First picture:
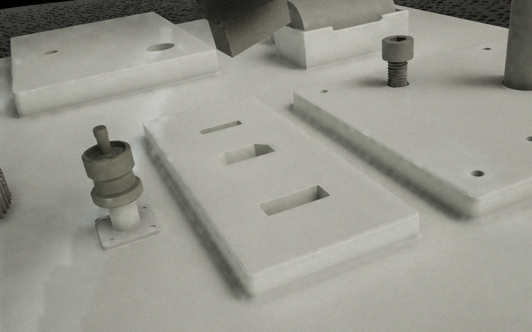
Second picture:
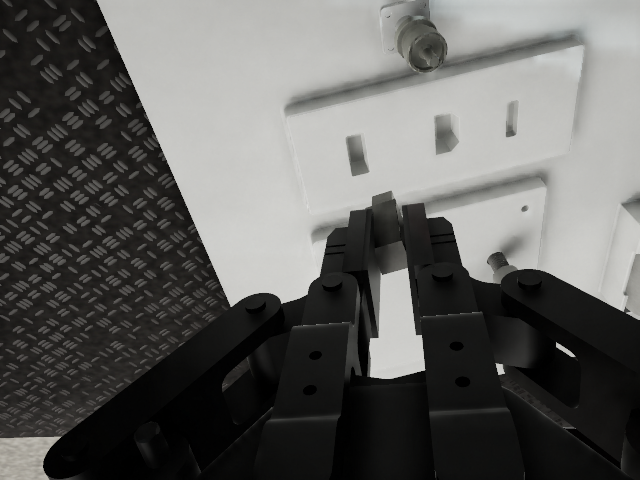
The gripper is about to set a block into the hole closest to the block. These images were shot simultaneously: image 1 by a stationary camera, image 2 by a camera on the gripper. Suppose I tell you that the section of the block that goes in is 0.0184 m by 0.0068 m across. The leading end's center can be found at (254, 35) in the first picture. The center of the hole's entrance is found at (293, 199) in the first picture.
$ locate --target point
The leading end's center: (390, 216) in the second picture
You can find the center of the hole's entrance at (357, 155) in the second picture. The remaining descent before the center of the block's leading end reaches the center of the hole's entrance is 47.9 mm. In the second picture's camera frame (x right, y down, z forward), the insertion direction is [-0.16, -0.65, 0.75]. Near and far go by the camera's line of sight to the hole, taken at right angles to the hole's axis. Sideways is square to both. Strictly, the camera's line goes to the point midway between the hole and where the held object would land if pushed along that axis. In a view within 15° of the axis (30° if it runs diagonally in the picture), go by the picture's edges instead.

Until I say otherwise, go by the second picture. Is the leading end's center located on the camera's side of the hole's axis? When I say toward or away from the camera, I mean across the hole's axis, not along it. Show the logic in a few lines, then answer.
The second picture: leading end at (390, 216), hole at (357, 155)
The first picture: leading end at (254, 35), hole at (293, 199)
Let g be the gap along the axis, d the offset away from the second picture's camera, and s the offset to the right in the second picture
s ≈ 2.9 mm
In the second picture it looks 23.0 mm out along the axis: 0.57 g + 0.82 d - 0.01 s = 23.0
In the first picture it looks 40.8 mm out along the axis: 0.86 g + 0.29 d + 0.42 s = 40.8
Solving: g = 47.7 mm, d = -5.1 mm
Answer: yes
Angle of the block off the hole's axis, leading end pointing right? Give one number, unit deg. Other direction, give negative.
10
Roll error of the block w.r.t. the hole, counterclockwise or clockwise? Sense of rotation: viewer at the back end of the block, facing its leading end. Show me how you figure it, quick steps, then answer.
Across its leading end, its midline runs from (381, 219) to (400, 213)
Matched to the hole, that would run from (380, 217) to (401, 215)
So it's rolled about 12° counterclockwise
Answer: counterclockwise
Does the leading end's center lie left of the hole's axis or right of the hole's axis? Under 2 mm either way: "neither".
right
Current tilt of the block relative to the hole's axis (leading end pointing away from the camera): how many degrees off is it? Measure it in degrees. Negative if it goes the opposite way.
14
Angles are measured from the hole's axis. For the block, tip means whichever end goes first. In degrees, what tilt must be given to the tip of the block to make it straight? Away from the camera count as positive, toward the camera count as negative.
-14°
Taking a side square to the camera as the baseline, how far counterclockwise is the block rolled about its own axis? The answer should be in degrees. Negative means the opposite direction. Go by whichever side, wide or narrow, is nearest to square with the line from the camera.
18
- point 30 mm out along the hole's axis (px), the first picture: (284, 100)
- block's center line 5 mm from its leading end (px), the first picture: (249, 17)
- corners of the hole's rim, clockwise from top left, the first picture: (257, 203), (317, 184), (330, 195), (268, 215)
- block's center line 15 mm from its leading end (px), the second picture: (391, 239)
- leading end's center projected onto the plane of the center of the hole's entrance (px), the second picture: (360, 142)
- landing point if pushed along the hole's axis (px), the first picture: (273, 202)
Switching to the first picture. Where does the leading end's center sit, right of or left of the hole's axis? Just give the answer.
left
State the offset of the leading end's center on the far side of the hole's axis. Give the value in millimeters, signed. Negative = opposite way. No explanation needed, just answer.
-0.3
